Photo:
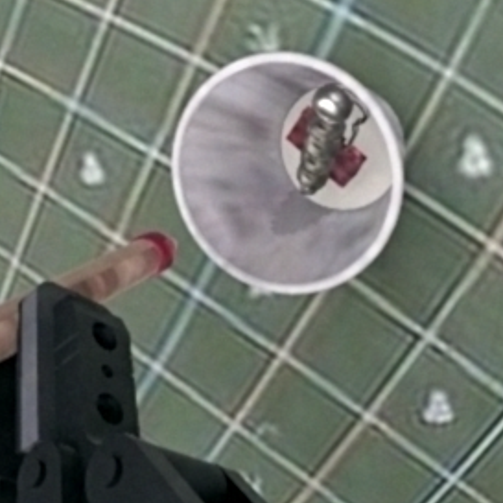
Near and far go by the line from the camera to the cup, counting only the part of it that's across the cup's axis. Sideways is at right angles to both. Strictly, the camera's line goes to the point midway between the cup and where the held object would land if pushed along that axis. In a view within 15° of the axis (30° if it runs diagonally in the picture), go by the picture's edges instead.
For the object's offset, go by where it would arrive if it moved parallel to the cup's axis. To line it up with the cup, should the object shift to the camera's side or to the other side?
the camera's side

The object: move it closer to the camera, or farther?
Closer

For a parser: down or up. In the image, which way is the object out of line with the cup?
down
